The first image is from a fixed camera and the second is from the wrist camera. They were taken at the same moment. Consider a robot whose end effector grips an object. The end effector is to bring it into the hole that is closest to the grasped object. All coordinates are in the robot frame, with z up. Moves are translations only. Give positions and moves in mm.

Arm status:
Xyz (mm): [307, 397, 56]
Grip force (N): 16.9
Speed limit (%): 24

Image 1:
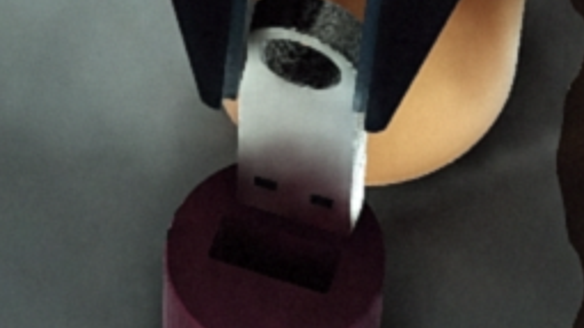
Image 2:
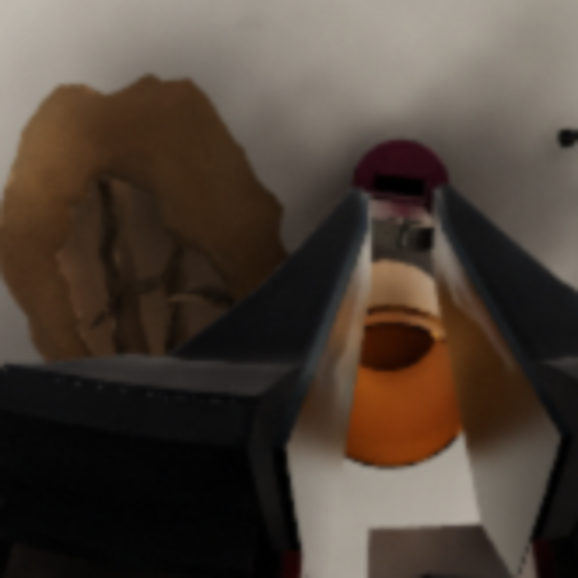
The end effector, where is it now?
[307, 397, 56]
